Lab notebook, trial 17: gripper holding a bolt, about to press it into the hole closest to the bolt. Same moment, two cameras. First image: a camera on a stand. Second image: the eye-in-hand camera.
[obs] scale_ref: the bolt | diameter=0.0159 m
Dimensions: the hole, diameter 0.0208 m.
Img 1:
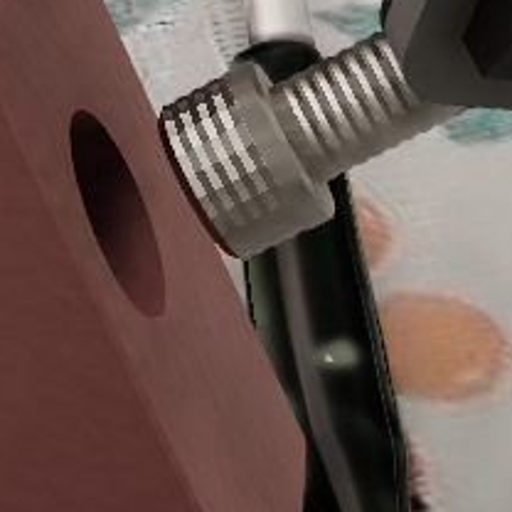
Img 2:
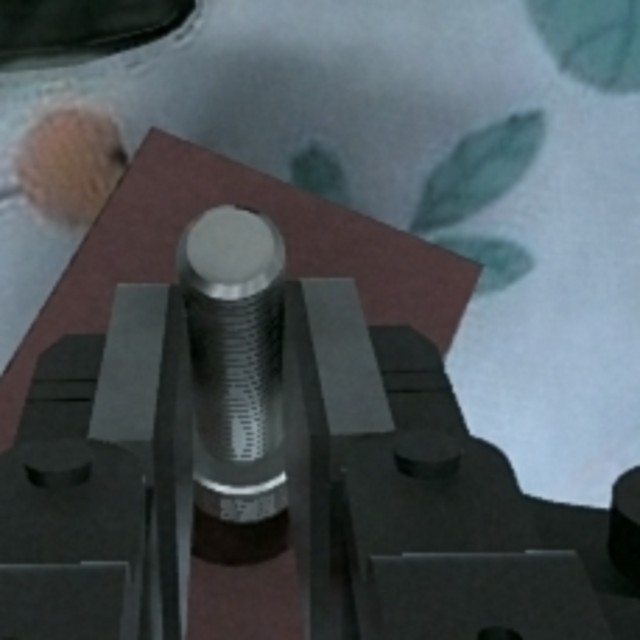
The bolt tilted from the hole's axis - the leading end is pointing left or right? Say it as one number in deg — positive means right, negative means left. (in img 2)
6
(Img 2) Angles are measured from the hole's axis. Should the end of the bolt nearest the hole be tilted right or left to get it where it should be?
left
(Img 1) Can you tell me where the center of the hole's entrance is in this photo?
[119, 213]
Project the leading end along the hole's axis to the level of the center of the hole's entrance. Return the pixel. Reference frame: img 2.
[236, 487]
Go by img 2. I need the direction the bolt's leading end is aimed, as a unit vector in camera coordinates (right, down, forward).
[0.05, 0.44, 0.89]
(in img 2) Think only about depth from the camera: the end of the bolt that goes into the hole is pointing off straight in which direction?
Away from the camera
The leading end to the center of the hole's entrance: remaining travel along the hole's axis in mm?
7.8 mm
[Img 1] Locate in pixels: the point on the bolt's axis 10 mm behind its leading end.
[295, 136]
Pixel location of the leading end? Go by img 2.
[242, 459]
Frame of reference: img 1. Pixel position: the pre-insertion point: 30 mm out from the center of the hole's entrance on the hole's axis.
[435, 97]
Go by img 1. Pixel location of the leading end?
[195, 187]
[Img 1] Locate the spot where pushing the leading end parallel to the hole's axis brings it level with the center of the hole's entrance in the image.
[118, 215]
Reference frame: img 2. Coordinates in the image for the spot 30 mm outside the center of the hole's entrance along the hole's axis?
[257, 363]
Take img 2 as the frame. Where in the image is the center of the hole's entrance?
[232, 485]
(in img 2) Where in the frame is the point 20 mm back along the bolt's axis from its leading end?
[238, 386]
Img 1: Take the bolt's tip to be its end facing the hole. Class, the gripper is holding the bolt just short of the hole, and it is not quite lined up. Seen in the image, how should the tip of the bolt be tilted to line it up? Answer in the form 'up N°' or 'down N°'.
up 7°
